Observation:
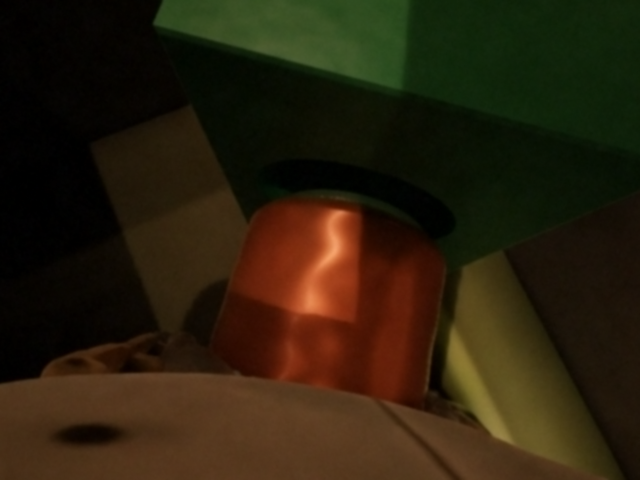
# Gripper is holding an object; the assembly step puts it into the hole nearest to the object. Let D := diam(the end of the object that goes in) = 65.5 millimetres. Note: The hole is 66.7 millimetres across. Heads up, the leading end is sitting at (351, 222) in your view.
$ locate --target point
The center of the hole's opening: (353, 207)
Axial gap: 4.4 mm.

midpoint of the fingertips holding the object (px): (301, 386)
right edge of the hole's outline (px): (451, 232)
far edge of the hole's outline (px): (346, 233)
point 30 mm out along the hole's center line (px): (330, 294)
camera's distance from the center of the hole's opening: 14.1 cm
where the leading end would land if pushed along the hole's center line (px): (354, 211)
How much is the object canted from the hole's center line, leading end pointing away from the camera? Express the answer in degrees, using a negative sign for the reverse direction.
5
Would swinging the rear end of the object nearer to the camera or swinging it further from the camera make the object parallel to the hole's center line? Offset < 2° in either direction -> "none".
further
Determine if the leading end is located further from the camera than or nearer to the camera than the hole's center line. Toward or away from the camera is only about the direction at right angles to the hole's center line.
further
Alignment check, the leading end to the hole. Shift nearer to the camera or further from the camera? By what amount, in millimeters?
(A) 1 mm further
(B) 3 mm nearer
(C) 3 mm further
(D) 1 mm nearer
B
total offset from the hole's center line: 3 mm
